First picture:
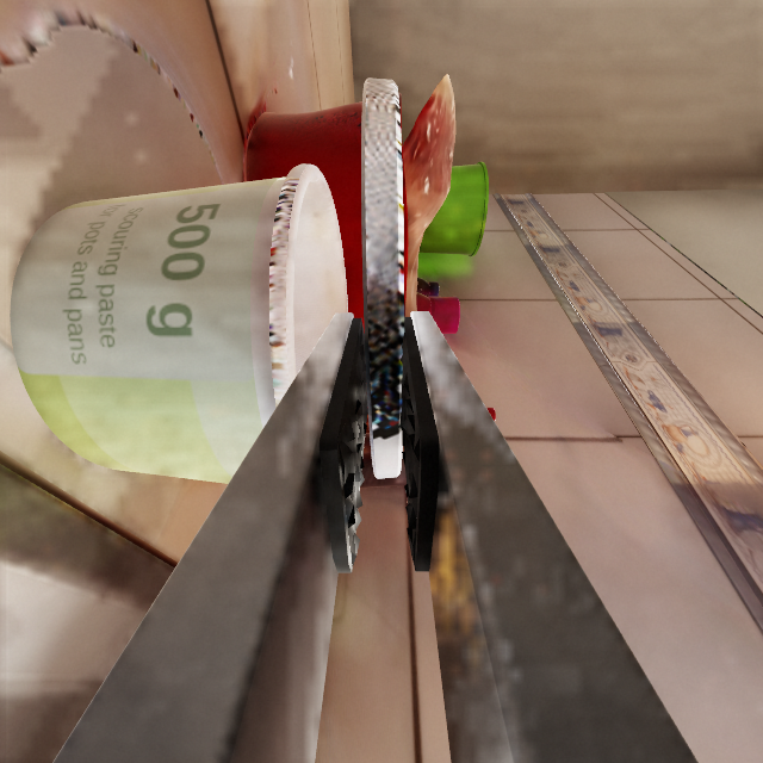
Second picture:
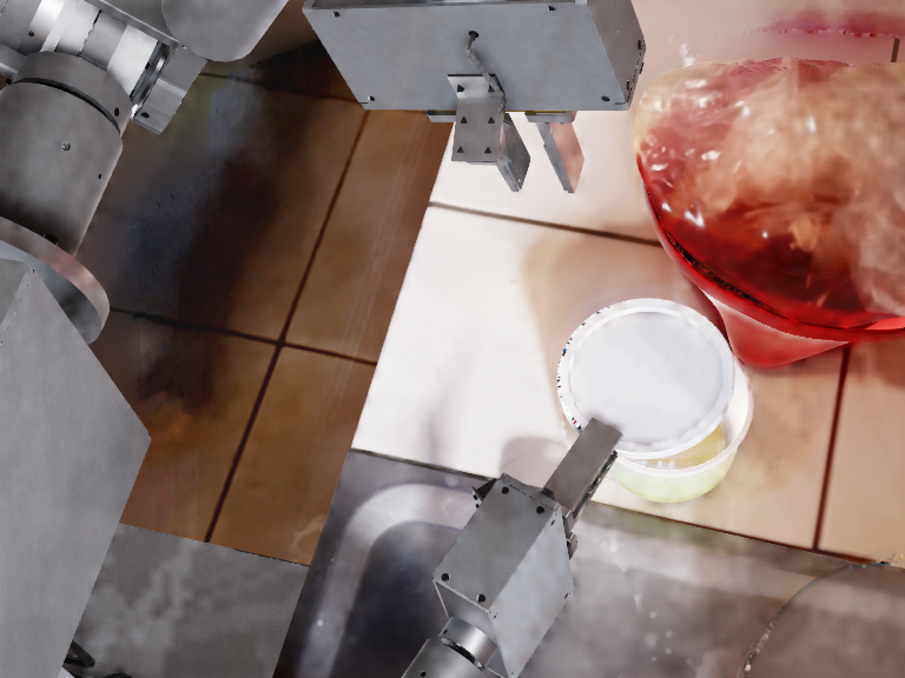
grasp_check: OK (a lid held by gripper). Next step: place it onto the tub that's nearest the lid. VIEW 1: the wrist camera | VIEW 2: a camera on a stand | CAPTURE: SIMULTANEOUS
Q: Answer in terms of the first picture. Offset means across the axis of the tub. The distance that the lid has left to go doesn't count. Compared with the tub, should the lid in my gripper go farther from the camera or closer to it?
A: It should go farther from the camera.
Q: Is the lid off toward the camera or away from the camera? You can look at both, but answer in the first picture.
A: toward the camera
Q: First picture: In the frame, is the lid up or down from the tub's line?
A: It's up from the line in the frame.
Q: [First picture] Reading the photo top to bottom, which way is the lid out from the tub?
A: Toward the top
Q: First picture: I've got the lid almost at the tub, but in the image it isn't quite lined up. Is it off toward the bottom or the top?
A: top
